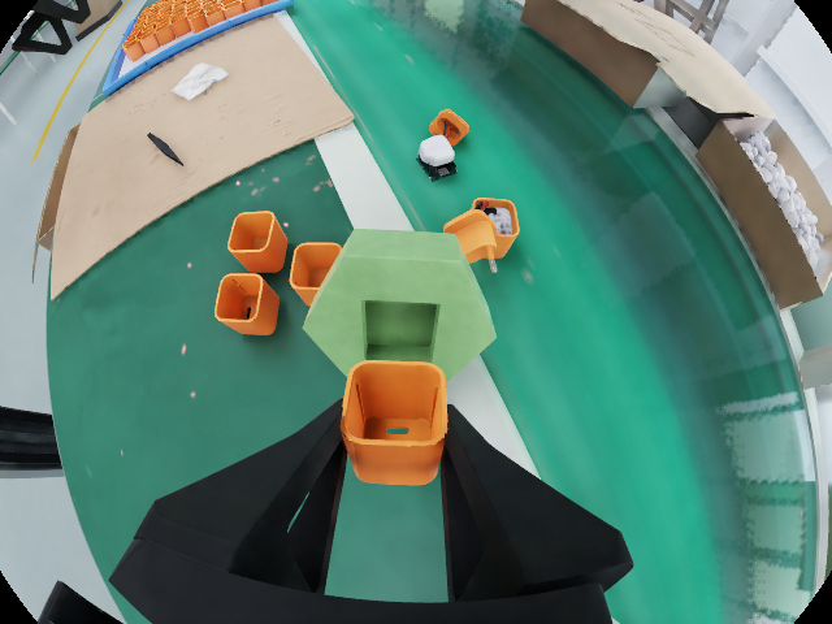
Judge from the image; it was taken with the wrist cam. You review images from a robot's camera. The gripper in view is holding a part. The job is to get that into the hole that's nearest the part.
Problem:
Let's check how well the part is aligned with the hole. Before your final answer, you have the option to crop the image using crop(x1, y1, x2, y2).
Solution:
crop(280, 230, 550, 500)
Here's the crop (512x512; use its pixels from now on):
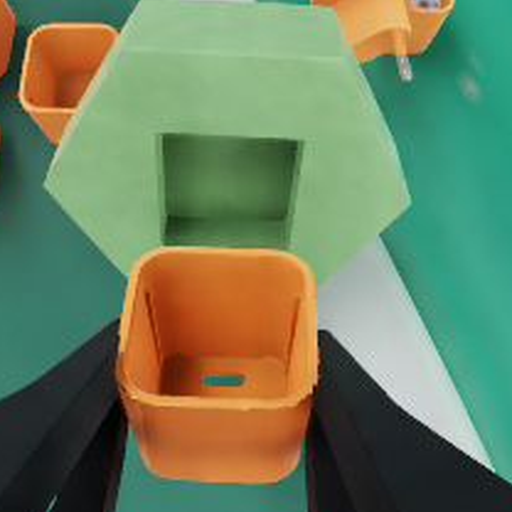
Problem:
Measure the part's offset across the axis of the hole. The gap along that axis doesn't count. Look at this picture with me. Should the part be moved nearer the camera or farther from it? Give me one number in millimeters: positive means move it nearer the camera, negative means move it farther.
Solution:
-1.8 mm
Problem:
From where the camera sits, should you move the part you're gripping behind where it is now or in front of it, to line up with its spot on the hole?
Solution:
Behind
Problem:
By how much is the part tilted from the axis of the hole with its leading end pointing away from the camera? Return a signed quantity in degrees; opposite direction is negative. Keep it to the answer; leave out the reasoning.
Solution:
-2
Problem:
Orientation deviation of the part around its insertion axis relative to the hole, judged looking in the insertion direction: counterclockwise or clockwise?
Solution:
counterclockwise
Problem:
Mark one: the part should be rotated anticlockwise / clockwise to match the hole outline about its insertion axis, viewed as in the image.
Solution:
clockwise
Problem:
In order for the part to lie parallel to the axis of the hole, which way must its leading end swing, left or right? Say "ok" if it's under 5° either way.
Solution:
ok
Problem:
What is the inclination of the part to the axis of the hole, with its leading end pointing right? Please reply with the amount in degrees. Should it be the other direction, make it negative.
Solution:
+1
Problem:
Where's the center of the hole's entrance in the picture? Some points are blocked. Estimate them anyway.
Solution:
[226, 197]
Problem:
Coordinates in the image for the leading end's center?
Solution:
[224, 304]
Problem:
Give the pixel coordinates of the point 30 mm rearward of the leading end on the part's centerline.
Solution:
[216, 441]
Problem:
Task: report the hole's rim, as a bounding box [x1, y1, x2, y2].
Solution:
[154, 132, 305, 253]
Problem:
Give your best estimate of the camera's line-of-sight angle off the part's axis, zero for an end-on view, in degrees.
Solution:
53°
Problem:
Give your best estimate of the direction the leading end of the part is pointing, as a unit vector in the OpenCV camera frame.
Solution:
[0.01, -0.64, 0.77]
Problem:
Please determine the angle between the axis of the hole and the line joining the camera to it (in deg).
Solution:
42°
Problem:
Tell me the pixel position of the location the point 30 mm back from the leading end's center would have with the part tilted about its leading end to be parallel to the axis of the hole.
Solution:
[219, 439]
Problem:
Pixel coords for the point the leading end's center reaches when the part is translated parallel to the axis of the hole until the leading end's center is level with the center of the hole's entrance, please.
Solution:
[229, 192]
